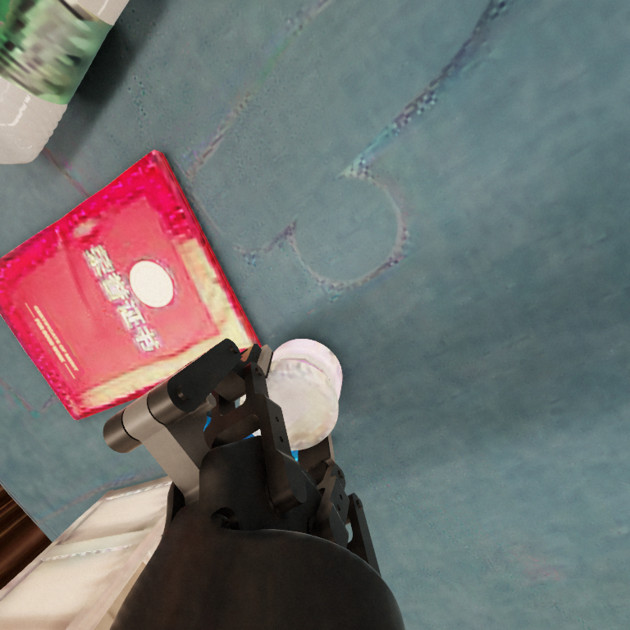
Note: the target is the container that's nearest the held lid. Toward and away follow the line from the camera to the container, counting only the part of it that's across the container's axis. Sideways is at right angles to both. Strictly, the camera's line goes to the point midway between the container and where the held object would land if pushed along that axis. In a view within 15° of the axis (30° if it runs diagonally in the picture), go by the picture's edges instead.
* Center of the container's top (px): (296, 392)
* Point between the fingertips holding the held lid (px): (286, 394)
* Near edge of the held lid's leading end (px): (309, 363)
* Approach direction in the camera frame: [0.20, -0.27, 0.94]
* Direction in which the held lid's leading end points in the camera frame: [0.06, -0.33, 0.94]
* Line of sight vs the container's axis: 35 degrees
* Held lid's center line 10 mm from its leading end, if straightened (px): (285, 411)
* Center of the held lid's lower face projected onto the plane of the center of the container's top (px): (297, 387)

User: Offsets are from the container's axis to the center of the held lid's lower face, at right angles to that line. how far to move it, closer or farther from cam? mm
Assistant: farther, 4.1 mm

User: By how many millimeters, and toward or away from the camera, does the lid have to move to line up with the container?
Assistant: 4.1 mm away from the camera.

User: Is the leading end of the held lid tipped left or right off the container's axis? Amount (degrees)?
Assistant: Left, 9 degrees

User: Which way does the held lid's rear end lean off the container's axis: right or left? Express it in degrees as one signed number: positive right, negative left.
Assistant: 9
